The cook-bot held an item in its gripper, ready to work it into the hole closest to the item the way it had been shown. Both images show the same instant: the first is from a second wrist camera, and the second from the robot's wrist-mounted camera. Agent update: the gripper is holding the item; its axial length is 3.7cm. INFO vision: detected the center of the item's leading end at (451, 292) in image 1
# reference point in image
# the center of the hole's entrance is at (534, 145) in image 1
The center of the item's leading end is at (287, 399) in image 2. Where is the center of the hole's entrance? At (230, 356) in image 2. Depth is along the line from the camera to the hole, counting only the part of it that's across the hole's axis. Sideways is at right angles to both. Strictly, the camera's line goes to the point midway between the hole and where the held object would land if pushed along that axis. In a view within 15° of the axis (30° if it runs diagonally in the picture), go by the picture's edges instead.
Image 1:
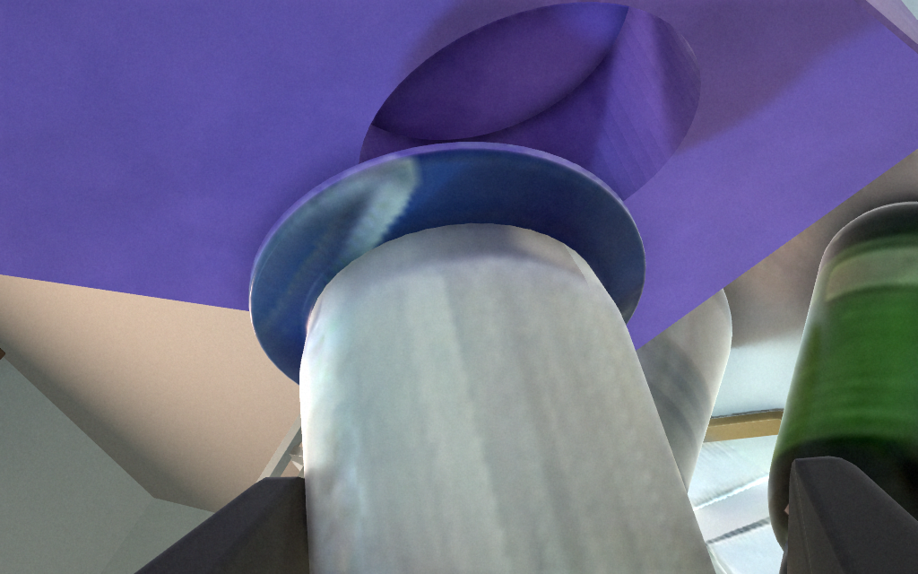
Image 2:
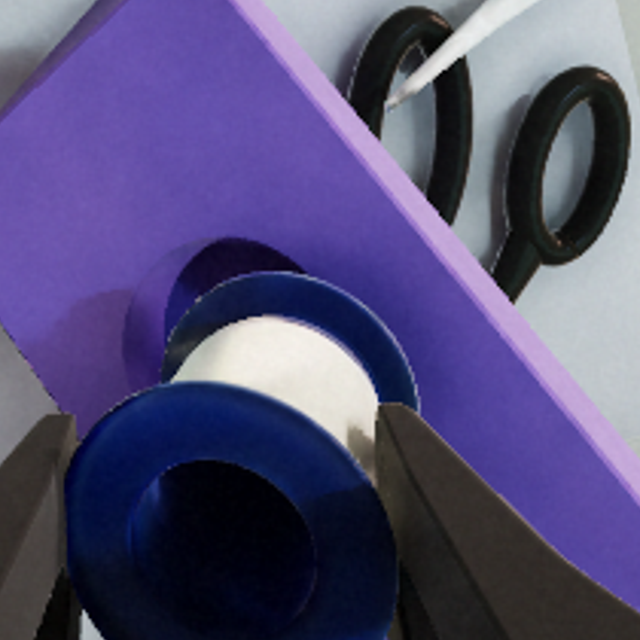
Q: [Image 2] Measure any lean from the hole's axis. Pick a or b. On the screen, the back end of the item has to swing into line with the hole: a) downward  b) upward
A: b
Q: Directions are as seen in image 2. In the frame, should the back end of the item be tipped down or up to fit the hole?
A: up
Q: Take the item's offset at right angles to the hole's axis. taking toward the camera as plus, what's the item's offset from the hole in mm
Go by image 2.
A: +8.2 mm
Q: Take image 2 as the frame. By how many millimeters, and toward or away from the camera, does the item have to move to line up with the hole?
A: 8.2 mm away from the camera.
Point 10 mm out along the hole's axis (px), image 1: (575, 235)
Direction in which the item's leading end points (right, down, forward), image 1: [-0.17, -0.75, 0.64]
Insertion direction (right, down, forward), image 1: [-0.30, -0.81, 0.50]
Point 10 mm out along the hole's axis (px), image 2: (205, 368)
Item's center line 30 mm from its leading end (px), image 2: (232, 514)
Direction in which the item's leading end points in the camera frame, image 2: [0.27, -0.16, 0.95]
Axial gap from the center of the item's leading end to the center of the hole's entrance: 12.6 mm
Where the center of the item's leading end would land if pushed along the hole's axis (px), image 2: (313, 382)
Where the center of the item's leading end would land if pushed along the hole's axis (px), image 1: (408, 171)
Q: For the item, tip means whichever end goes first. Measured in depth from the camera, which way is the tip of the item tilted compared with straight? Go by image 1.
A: Away from the camera
